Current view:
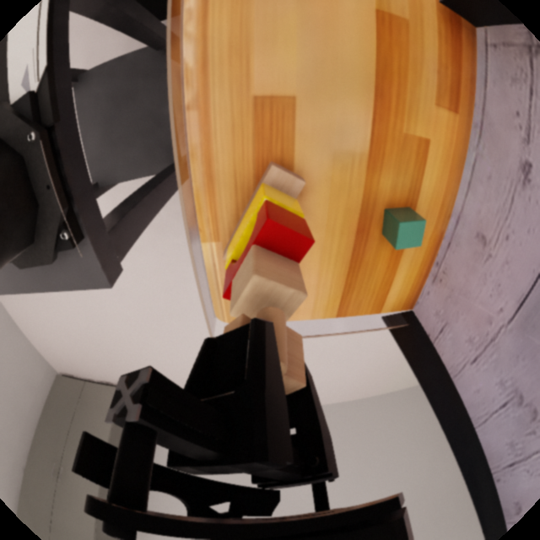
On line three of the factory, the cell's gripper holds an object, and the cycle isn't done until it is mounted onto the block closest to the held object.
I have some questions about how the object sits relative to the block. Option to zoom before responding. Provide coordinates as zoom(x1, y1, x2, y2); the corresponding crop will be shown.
zoom(140, 240, 300, 400)
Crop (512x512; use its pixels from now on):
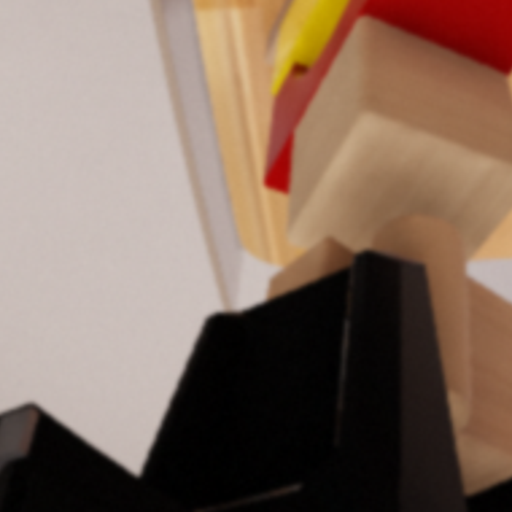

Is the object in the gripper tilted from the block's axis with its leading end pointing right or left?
right

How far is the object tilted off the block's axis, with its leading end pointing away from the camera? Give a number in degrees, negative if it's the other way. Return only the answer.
1
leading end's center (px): (395, 292)
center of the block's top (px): (408, 216)
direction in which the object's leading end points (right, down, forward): [0.02, -0.58, 0.81]
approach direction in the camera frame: [-0.06, -0.59, 0.80]
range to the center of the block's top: 11.8 cm
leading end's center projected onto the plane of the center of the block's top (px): (390, 217)
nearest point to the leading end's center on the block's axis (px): (414, 291)
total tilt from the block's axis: 5°
